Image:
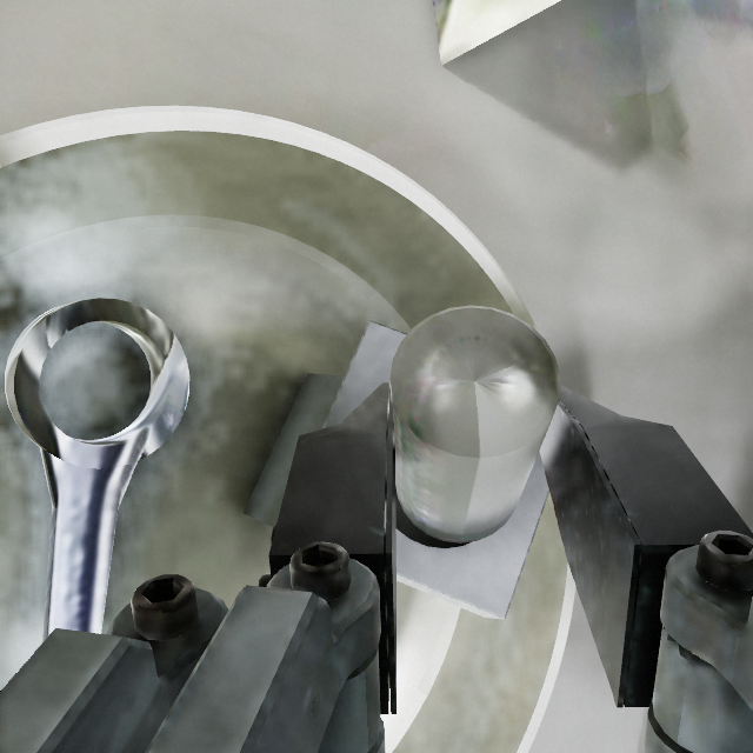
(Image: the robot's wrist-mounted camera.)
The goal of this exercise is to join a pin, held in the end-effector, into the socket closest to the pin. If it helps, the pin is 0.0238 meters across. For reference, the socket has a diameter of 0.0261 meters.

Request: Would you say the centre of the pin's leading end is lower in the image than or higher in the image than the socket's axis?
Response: Lower

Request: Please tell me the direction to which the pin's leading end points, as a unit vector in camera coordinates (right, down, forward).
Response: [0.04, 0.44, 0.89]

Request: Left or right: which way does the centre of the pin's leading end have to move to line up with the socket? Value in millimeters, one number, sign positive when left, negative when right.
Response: 2.7

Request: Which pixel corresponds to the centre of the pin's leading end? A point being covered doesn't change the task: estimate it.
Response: [457, 483]

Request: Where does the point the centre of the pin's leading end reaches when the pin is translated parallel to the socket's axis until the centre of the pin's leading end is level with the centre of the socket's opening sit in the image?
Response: [456, 485]

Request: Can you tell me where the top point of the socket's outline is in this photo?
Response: [441, 415]

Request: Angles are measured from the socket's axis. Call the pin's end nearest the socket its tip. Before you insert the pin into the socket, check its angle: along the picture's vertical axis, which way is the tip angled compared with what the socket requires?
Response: Down

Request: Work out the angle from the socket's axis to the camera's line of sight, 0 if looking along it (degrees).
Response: 9°

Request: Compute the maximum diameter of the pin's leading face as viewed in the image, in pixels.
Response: 125 px

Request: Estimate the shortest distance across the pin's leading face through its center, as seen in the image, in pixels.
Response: 118 px

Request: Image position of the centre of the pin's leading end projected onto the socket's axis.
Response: [443, 478]

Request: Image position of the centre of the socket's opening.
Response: [443, 480]

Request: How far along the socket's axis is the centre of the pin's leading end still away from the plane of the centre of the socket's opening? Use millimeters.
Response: Unclear from nearly end-on: probably 0 to 10 mm. A look from the side would settle it.
